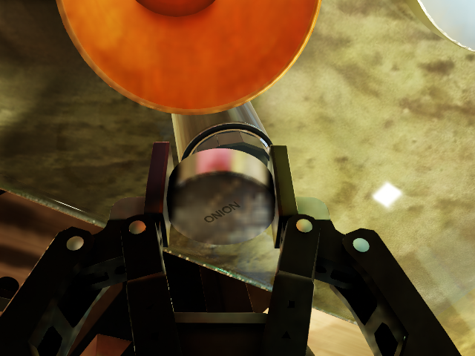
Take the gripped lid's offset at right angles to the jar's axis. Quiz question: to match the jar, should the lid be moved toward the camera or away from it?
Away from it

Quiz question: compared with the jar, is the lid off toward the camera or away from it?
Toward it

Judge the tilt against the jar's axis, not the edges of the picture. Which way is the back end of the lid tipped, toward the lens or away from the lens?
Away from the lens

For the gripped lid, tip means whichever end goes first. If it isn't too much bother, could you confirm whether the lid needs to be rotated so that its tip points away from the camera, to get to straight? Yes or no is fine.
Yes

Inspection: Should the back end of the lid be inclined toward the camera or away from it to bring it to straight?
The back end should be inclined 6° toward the camera.

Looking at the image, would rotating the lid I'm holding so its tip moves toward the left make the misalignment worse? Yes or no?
No

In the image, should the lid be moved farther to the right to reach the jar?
Yes

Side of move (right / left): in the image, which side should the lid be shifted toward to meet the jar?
Right

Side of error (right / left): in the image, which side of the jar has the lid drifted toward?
Left
